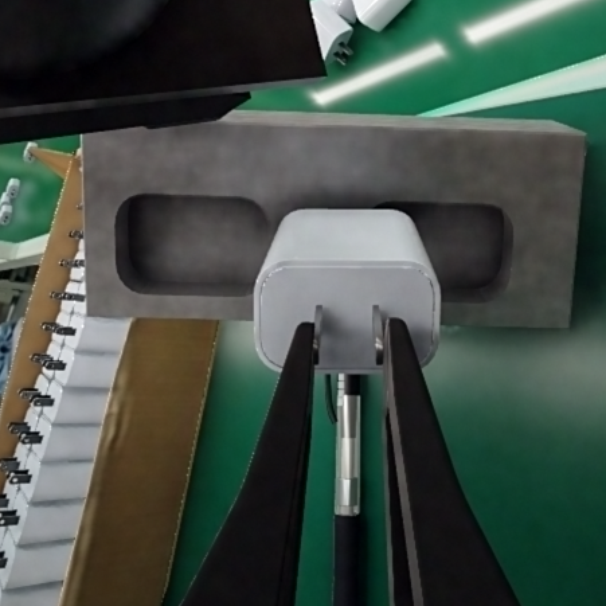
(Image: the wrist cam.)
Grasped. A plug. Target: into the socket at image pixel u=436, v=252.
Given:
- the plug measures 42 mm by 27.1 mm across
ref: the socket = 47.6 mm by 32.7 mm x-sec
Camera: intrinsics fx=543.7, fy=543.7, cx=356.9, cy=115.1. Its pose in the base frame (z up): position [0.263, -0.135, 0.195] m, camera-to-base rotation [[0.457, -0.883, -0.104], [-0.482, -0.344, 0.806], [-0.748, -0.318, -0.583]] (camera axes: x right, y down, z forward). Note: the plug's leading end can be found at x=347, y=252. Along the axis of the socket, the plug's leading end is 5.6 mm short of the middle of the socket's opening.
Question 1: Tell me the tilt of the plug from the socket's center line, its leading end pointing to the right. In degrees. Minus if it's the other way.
-1
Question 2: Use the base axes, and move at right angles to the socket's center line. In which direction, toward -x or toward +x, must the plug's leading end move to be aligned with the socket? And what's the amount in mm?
+x, 11 mm
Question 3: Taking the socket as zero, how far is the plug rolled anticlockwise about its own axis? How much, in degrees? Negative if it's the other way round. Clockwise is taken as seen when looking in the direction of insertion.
1
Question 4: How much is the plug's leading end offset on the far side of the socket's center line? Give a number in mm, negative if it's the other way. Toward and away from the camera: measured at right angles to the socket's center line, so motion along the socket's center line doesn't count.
-8
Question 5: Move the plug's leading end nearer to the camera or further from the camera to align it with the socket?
further
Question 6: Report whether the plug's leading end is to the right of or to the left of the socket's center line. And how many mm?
left, 27 mm
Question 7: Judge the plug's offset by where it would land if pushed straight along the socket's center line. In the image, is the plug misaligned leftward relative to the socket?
Yes
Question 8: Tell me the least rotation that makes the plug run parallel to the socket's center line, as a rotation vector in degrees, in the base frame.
[1, -1, -1]
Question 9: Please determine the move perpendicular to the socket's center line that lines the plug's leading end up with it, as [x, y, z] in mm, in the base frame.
[10.6, -13.8, -22.2]
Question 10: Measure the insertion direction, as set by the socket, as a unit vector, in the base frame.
[0.00, 0.85, -0.53]
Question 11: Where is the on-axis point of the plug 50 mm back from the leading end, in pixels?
x=347, y=334
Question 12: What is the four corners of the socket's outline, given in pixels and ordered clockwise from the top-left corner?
x=363, y=200, x=515, y=204, x=508, y=304, x=359, y=300
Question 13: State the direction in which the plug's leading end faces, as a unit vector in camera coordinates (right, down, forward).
[-0.02, -0.10, 1.00]
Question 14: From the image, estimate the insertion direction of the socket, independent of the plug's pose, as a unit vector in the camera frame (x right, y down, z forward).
[-0.01, -0.12, 0.99]
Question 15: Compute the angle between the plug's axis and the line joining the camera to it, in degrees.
20 degrees
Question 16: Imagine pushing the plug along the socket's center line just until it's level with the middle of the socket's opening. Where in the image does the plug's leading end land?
x=347, y=245
